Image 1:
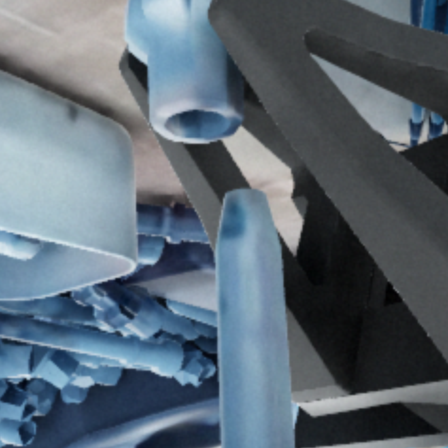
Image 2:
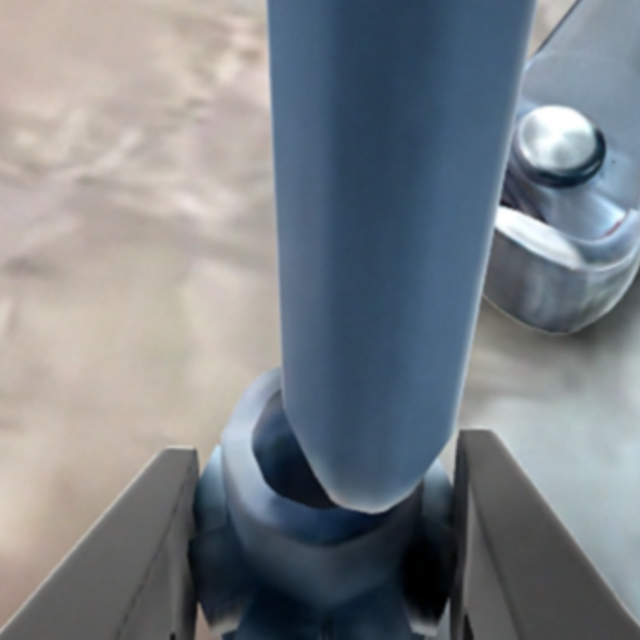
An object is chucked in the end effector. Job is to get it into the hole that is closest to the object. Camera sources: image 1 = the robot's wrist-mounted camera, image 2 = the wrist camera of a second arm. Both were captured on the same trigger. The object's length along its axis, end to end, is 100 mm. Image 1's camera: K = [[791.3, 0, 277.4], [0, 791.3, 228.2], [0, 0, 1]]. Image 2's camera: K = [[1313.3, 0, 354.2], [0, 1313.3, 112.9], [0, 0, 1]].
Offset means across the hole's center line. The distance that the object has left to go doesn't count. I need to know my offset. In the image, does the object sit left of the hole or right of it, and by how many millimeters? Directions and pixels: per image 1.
Right of it, 7.1 mm
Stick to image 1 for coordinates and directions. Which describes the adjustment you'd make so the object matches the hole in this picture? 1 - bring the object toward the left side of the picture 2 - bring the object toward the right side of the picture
1
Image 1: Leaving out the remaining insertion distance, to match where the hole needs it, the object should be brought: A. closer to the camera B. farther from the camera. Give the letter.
A
